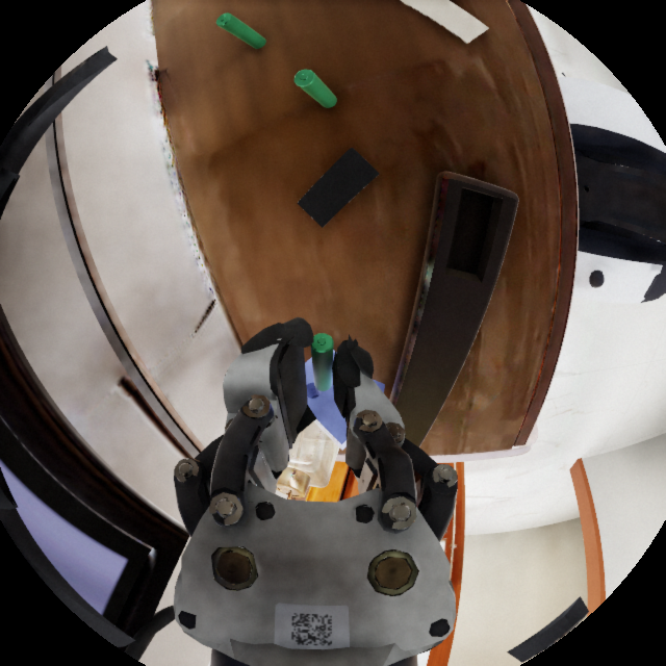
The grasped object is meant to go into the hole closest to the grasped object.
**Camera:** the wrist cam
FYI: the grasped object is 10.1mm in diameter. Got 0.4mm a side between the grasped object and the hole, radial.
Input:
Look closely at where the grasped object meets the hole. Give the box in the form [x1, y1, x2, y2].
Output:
[260, 340, 370, 450]
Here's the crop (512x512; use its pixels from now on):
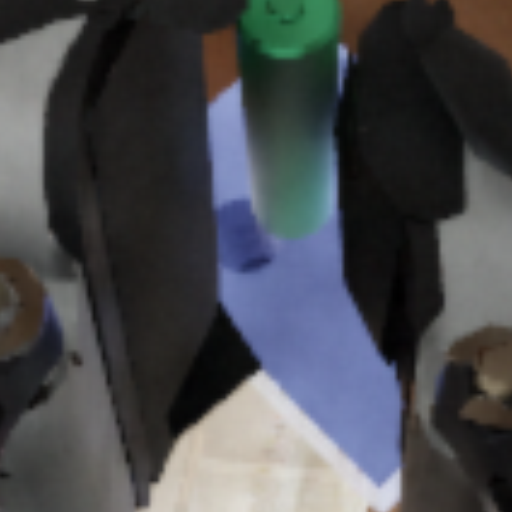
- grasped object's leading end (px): (292, 203)
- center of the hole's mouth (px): (243, 235)
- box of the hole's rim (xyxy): [205, 198, 282, 272]
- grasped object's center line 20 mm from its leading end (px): (290, 128)
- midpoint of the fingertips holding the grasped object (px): (290, 52)
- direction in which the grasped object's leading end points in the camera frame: [-0.02, 0.58, 0.82]
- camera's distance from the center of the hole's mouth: 17.1 cm
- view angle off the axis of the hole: 20°
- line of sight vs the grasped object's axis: 24°
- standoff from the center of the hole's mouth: 18.3 mm
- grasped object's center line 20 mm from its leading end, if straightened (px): (277, 139)
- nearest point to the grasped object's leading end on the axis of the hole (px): (226, 188)
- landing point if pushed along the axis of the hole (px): (302, 248)

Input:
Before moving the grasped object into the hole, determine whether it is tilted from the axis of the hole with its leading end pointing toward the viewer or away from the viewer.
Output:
toward

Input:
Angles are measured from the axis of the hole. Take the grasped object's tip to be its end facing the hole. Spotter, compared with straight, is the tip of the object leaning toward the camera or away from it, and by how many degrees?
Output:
Toward the camera, 3°

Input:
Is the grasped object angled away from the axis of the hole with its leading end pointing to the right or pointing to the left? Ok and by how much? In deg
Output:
5° left

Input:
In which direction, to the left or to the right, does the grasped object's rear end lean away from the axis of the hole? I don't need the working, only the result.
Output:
right

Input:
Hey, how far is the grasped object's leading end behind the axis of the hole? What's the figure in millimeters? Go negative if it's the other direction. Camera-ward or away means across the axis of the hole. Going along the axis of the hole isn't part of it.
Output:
-4.4

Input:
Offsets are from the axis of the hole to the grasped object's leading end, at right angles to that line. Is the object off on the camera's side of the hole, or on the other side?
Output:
the camera's side
